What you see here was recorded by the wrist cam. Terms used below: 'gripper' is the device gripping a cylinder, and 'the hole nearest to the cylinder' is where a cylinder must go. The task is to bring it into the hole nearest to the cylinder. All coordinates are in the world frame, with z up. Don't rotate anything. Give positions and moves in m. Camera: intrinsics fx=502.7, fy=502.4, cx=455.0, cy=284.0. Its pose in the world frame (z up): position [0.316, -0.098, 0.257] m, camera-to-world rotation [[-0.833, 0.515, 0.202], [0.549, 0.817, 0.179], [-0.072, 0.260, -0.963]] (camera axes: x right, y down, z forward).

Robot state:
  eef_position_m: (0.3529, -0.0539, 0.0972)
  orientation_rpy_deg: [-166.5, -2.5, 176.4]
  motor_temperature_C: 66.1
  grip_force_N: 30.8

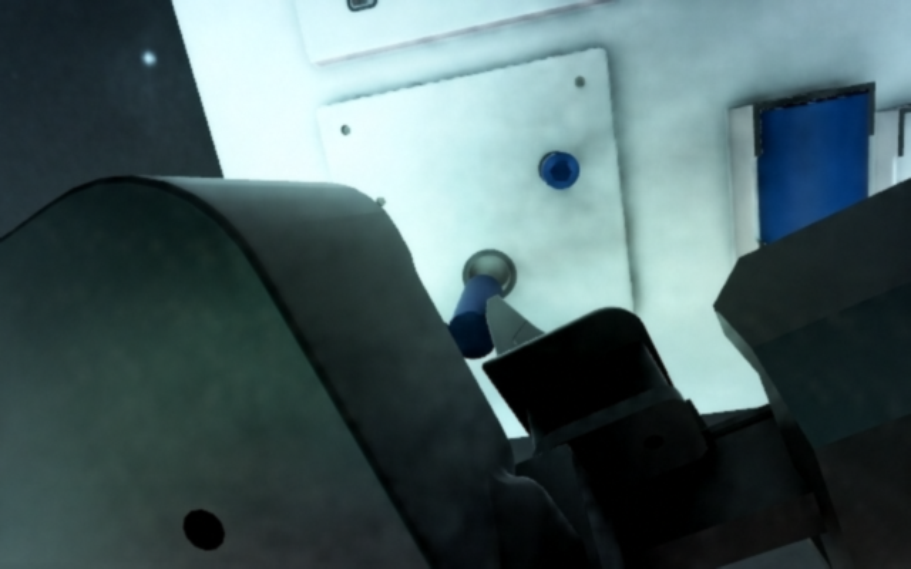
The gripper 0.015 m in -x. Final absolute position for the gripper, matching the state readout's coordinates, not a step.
(0.3379, -0.0539, 0.0972)
